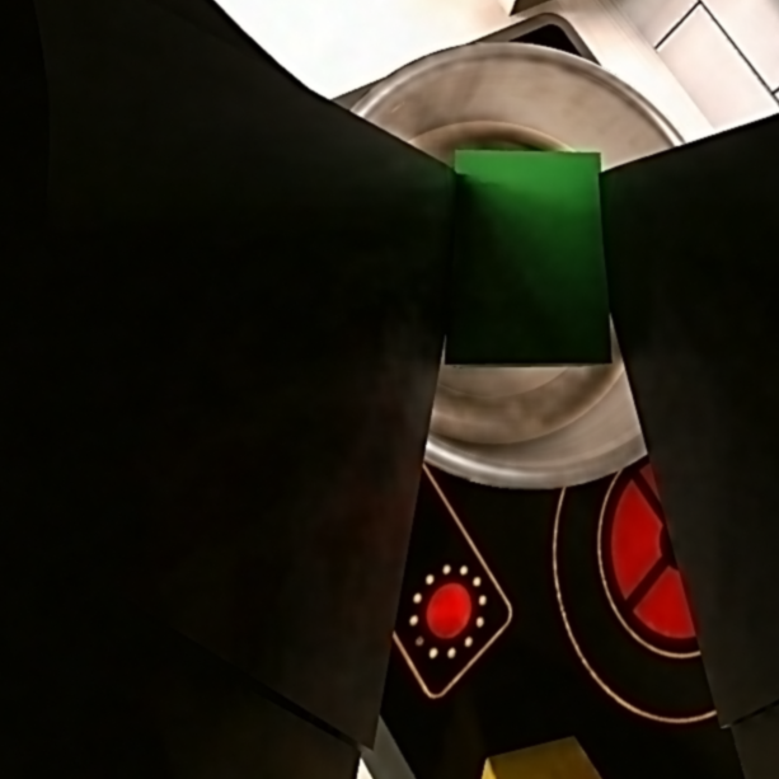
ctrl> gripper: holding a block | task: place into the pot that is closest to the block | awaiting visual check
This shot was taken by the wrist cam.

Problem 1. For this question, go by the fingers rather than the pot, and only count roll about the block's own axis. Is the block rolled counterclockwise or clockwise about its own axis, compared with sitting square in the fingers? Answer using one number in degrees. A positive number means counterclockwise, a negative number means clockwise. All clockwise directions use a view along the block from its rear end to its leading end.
-1

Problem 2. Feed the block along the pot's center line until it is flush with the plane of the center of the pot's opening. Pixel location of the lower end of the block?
(509, 292)

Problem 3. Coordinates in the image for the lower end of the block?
(520, 285)

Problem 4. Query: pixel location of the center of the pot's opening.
(544, 231)

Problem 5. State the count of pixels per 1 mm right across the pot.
3.5

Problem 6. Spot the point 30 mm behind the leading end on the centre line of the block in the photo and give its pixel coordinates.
(526, 259)

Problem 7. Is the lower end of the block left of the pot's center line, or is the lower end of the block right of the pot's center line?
Left

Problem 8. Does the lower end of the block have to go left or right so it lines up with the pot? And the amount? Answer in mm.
Right, 10 mm

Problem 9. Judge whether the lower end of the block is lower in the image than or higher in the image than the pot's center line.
Lower

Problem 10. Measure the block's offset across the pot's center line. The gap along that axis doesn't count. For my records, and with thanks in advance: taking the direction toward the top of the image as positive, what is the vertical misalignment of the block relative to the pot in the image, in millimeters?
-17 mm

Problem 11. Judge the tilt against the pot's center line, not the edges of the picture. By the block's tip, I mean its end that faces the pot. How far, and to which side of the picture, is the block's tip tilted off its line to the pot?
15° to the right

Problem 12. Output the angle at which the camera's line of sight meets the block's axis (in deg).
9°

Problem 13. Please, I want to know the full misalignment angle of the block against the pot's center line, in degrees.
15°
